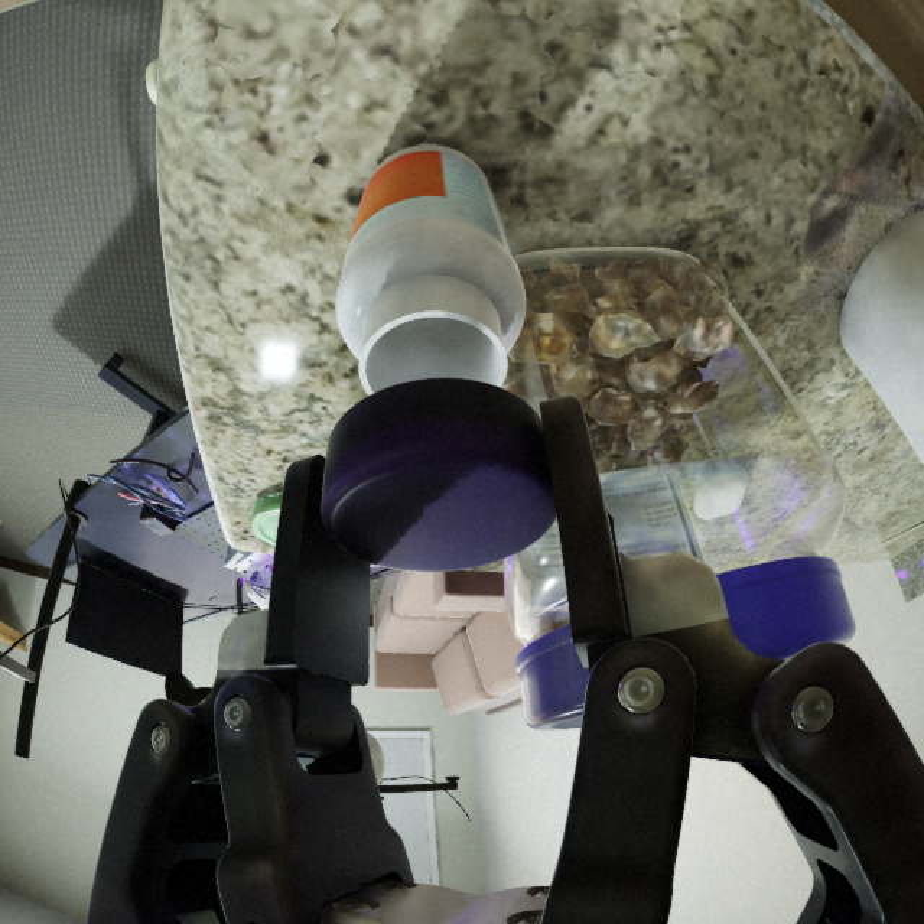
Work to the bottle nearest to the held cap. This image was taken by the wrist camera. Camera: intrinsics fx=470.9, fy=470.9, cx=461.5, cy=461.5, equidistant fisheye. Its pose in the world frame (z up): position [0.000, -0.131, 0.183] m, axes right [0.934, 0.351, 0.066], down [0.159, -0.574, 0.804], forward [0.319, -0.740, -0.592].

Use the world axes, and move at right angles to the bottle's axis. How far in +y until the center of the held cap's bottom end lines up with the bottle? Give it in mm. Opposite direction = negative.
-4.7

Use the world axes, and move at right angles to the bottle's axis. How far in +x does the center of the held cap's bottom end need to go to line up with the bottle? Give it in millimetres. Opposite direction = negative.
1.5

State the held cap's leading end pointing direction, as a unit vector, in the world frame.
[-0.03, 0.00, -1.00]

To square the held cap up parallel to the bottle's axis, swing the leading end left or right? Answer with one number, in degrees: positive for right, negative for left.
1

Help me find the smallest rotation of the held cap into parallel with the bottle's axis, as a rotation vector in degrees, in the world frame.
[0, -1, 0]

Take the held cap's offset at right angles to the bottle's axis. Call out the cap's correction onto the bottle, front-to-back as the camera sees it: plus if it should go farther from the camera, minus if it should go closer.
+4.9 mm

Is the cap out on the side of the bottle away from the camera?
No
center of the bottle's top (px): (433, 372)
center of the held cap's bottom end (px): (437, 456)
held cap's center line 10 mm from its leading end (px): (441, 503)
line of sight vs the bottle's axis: 43°
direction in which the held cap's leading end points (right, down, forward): [-0.09, -0.81, 0.59]
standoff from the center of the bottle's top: 27.8 mm
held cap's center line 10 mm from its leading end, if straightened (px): (439, 503)
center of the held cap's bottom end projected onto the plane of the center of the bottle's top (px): (433, 355)
